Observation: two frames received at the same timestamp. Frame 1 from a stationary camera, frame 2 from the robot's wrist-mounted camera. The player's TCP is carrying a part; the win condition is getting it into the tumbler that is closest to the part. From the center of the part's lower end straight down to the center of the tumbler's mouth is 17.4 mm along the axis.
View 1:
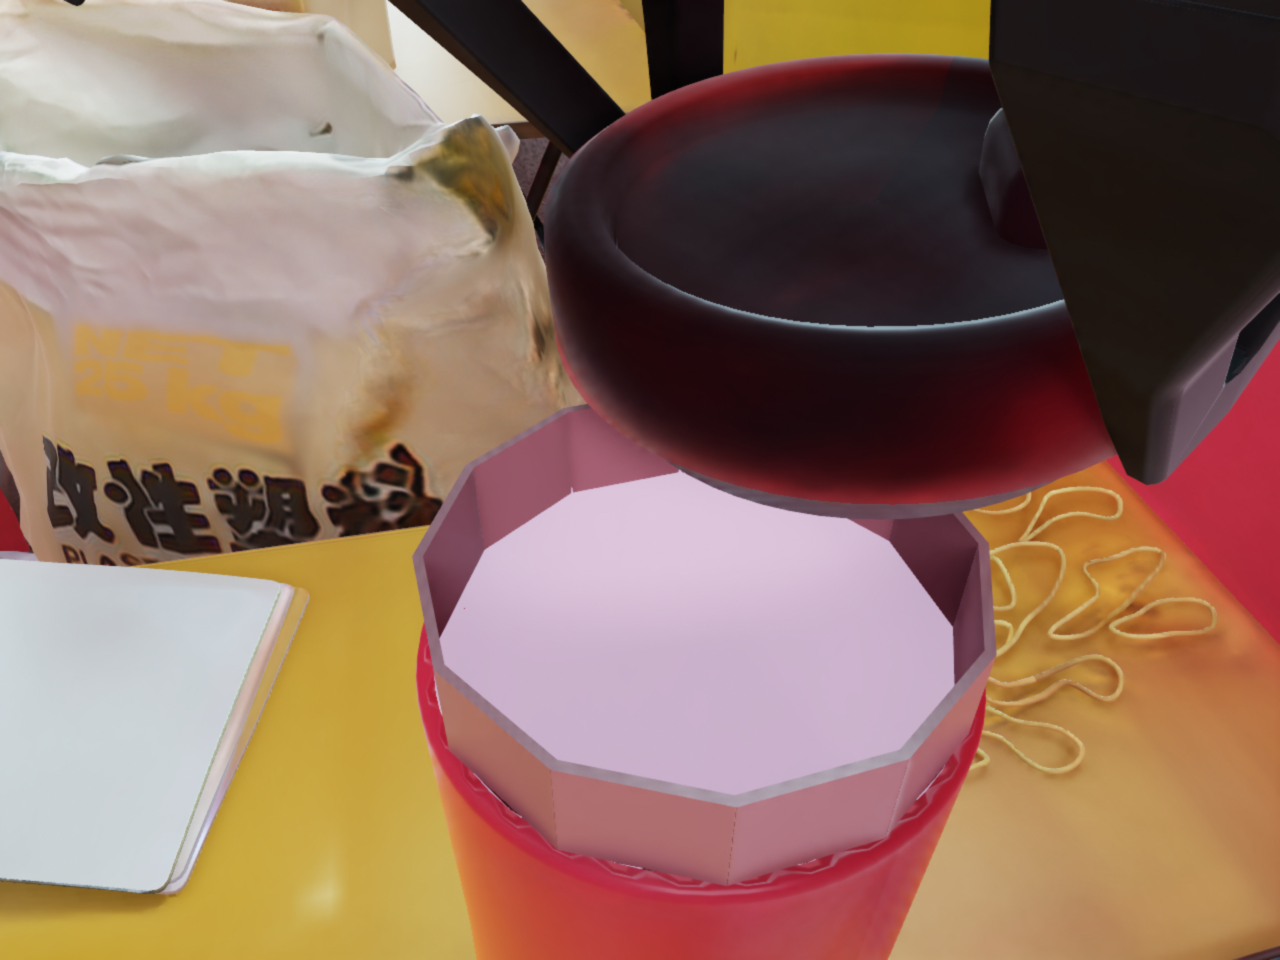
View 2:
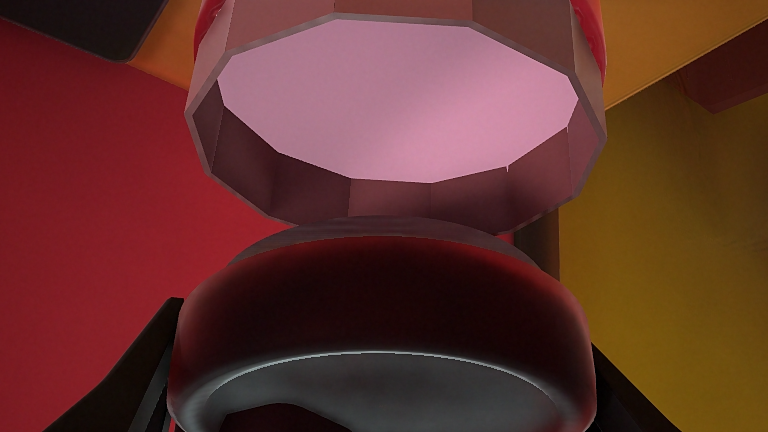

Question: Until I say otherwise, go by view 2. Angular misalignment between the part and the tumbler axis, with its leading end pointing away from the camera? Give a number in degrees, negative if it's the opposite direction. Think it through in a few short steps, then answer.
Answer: Leading end at [383, 307]
20 mm back along its center line: [380, 395]
If it were straight, that would be at [378, 398]
The difference has a component of 2.5 px towards the camera
At about 1.29 px/mm, that's 2.5 / 1.29 = 1.9 mm
Its back end leans asin(1.9 / 20) = 5° that way, so its leading end points away from the camera
Final answer: 5

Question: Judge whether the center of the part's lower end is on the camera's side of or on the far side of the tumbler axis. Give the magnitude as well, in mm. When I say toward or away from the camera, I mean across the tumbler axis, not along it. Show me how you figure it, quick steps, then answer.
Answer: View 2: leading end at [383, 307], tumbler at [393, 156]
View 1: leading end at [859, 345], tumbler at [703, 550]
Let g be the gap along the axis, d the offset away from view 2's camera, and s the offset to the right in view 2
s ≈ -0.6 mm
In view 2 it looks 32.7 mm out along the axis: 0.84 g + 0.54 d = 32.7
In view 1 it looks 20.6 mm across the axis (right is positive): 0.6 d - 0.8 s = 20.6
Solving: g = 17.4 mm, d = 33.5 mm
Final answer: Far side, 33.5 mm

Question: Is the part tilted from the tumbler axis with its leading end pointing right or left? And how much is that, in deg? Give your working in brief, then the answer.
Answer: Leading end at [383, 307]
20 mm back along its center line: [380, 395]
If it were straight, that would be at [378, 398]
The difference has a component of 2.5 px right
At about 4.9 px/mm, that's 2.5 / 4.9 = 0.5 mm
Its back end leans asin(0.5 / 20) = 1° that way, so its leading end points left
Final answer: Left, 1 degree

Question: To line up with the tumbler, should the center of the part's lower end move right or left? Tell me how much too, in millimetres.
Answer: Right, 0.6 mm
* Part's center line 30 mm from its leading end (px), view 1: [876, 142]
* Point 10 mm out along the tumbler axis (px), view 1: [706, 493]
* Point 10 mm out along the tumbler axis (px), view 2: [391, 202]
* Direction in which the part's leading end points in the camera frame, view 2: [0.02, -0.83, 0.56]
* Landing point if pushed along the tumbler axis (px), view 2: [386, 235]
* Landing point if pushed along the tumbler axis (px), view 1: [843, 443]
